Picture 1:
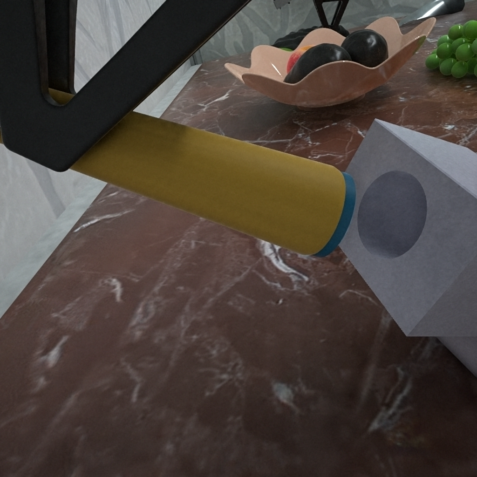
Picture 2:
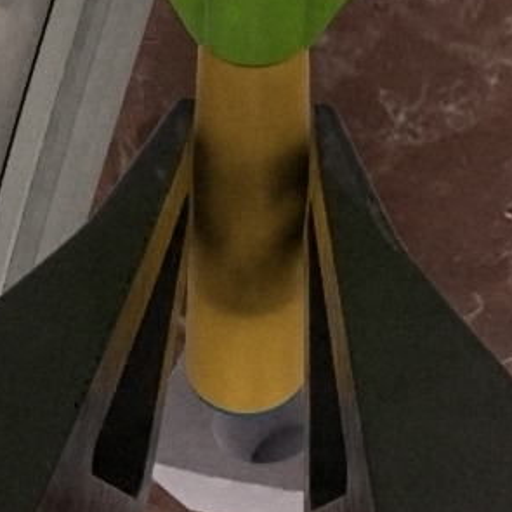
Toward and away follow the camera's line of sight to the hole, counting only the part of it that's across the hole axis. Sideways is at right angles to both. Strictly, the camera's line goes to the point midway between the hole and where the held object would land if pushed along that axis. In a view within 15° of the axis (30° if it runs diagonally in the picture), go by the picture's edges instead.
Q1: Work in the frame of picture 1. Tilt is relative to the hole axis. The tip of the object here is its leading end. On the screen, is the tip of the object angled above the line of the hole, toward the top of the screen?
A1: No
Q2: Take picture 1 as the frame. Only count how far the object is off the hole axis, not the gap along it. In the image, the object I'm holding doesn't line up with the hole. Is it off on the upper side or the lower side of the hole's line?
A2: lower
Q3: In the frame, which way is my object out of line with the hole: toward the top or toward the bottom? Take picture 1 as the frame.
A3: bottom
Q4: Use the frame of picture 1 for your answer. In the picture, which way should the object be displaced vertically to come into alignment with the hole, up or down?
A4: Up
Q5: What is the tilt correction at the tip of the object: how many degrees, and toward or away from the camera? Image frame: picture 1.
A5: 13° away from the camera
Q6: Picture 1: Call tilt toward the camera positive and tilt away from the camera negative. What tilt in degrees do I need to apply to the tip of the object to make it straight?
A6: -13°
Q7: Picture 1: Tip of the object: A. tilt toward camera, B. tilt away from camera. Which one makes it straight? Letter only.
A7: B
